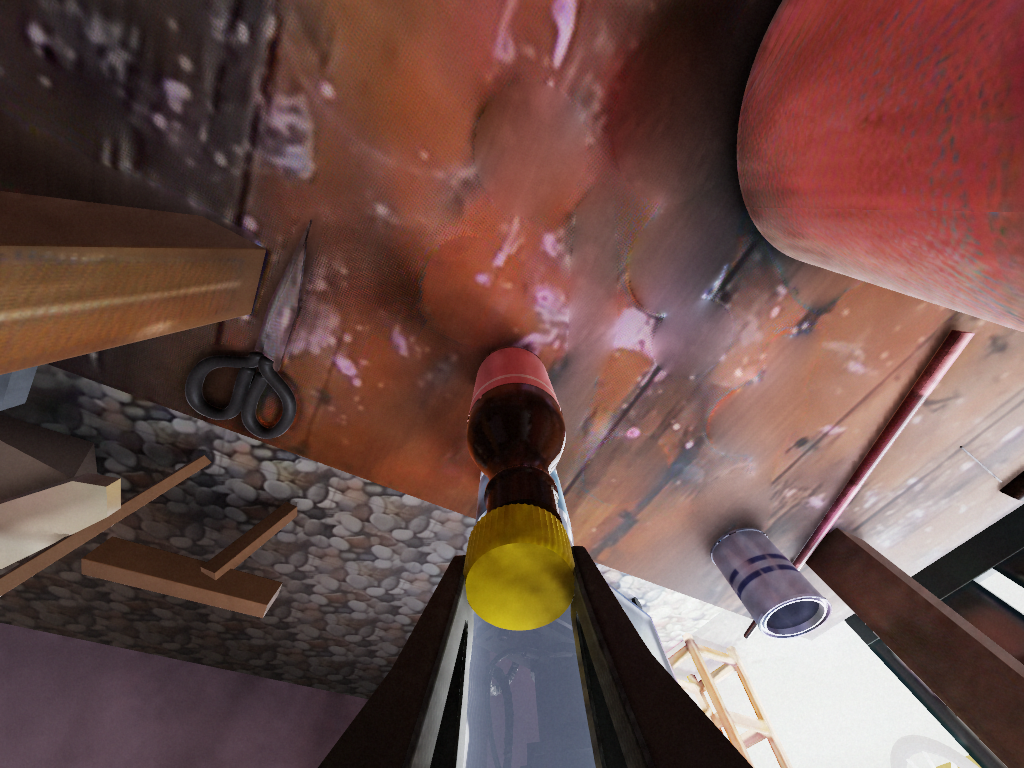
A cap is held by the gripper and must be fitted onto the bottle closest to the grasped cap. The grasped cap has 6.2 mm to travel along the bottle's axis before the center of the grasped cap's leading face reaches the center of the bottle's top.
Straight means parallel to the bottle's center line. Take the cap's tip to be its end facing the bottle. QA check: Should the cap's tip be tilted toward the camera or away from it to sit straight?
The tip should be tilted 9° toward the camera.

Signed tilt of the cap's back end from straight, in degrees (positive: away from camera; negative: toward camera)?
-9°

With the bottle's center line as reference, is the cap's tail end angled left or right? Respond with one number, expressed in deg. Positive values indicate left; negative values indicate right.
+1

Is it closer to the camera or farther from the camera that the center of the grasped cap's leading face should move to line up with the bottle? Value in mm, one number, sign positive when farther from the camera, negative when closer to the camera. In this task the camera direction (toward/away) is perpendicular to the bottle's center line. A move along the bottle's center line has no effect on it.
-0.5
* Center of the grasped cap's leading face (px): x=518, y=547
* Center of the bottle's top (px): x=523, y=528
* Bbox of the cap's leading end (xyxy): [467, 503, 569, 587]
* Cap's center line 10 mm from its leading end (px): x=519, y=575
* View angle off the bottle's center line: 49°
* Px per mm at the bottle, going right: 3.1
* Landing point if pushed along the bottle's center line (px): x=517, y=530
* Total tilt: 9°
